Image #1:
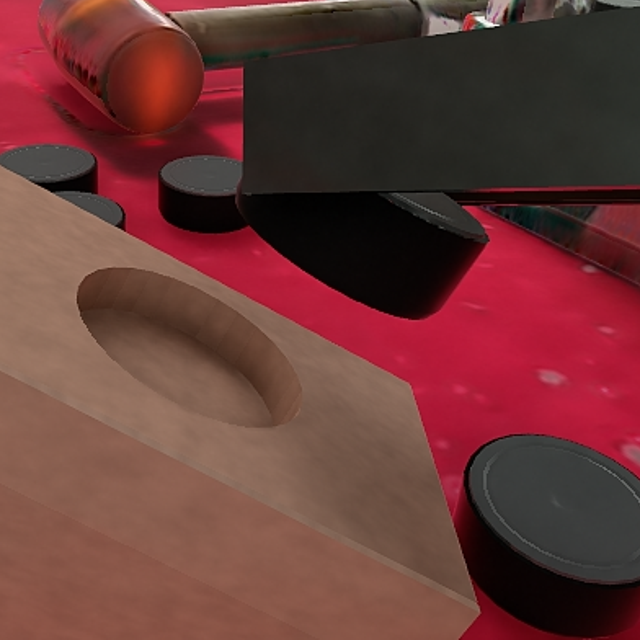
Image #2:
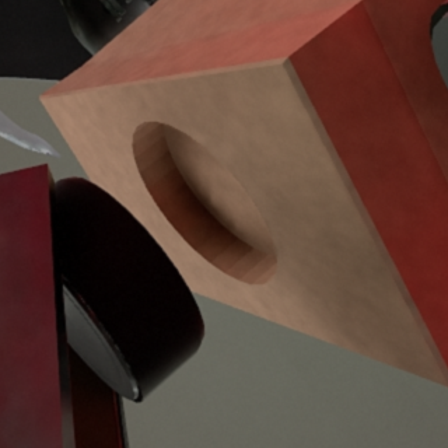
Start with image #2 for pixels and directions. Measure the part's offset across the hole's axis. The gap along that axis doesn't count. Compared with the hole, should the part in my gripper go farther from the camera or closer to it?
It should go farther from the camera.
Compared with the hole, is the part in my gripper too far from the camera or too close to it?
It's too close to the camera.
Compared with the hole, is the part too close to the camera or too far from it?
Too close
